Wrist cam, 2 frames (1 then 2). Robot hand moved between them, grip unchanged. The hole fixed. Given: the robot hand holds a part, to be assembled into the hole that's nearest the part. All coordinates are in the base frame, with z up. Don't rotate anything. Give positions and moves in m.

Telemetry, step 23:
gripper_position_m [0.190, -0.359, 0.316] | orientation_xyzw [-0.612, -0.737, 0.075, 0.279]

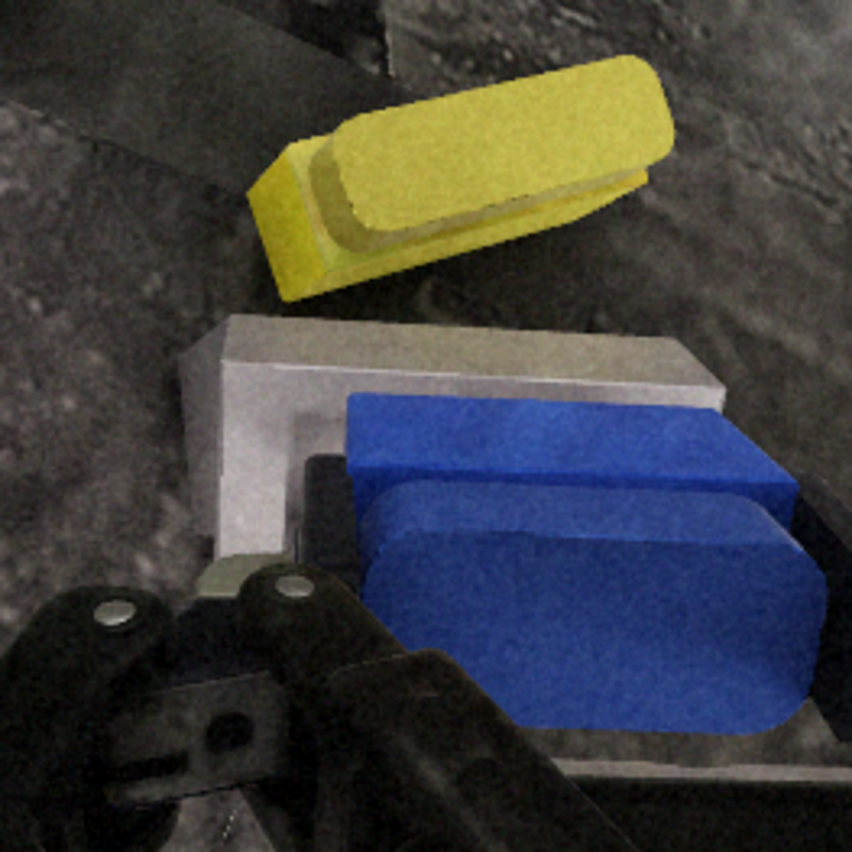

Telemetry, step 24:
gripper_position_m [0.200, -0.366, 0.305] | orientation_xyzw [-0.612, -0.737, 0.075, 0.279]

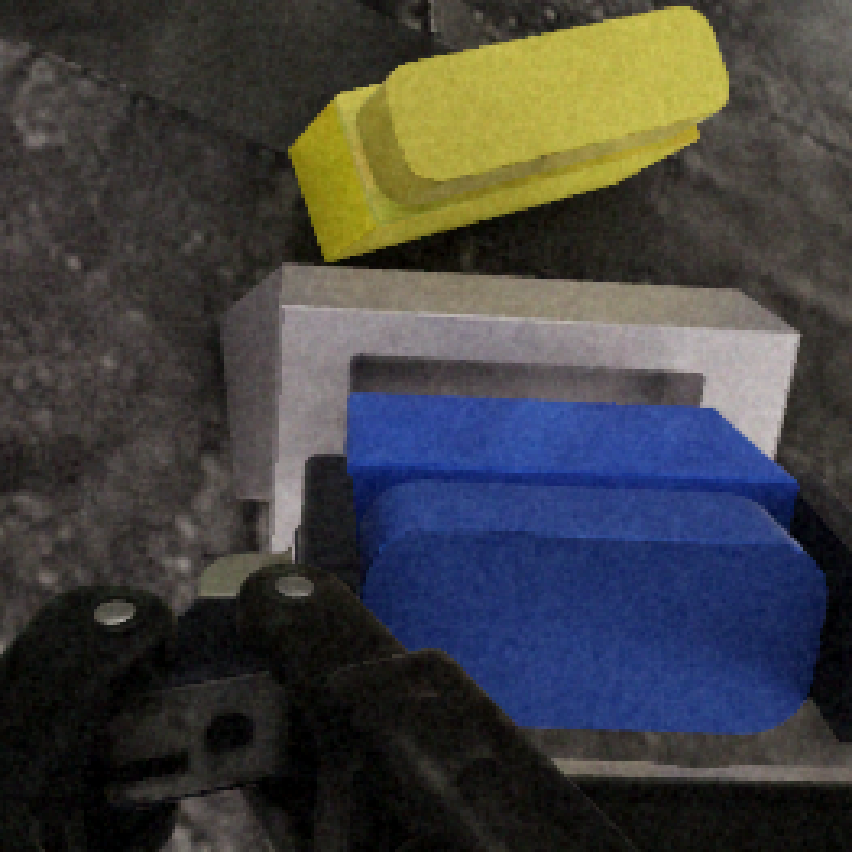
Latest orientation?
[-0.612, -0.737, 0.075, 0.279]

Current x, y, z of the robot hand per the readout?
[0.200, -0.366, 0.305]
